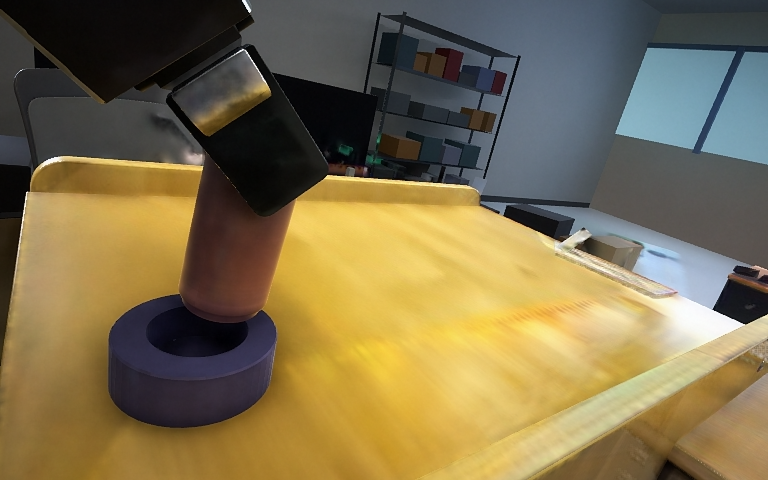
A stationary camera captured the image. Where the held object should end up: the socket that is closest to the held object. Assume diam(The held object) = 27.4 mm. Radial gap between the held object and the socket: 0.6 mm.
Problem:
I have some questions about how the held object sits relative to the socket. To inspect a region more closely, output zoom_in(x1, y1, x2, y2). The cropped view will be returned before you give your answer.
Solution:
zoom_in(110, 130, 340, 360)
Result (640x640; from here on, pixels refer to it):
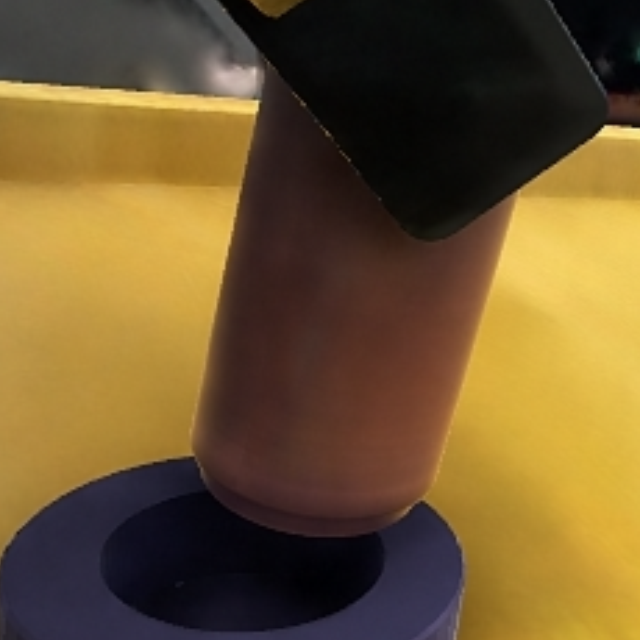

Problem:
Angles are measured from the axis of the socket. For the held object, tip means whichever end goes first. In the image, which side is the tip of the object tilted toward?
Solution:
Left

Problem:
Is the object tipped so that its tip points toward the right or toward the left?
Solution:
Its tip points toward the left.

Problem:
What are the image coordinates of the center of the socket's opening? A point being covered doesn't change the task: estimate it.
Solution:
(249, 552)

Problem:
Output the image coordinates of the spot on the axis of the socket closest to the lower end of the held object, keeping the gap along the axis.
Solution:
(252, 519)

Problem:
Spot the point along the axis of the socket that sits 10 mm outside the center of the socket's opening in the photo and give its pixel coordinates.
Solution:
(256, 472)

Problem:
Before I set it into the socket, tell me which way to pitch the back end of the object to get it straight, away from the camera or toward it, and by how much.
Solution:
Away from the camera by 3.0°

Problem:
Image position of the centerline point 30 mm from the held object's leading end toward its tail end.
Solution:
(369, 245)

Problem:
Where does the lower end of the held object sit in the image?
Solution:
(311, 477)

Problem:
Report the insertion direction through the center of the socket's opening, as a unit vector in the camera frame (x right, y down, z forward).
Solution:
[-0.21, 0.93, 0.31]

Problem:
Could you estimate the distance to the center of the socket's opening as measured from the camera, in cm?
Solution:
14.4 cm

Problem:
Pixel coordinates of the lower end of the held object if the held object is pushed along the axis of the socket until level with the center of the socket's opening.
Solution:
(308, 509)

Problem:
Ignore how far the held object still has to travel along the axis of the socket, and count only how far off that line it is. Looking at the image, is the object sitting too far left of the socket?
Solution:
No

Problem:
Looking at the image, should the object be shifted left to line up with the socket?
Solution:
Yes

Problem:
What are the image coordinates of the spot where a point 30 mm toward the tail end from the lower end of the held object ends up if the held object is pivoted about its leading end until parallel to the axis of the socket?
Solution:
(337, 235)

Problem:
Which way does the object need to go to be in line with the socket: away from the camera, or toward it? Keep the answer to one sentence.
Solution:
It needs to go toward the camera.

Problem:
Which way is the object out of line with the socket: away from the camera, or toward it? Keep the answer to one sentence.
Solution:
It is out of line away from the camera.

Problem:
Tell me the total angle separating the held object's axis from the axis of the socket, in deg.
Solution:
7.1°
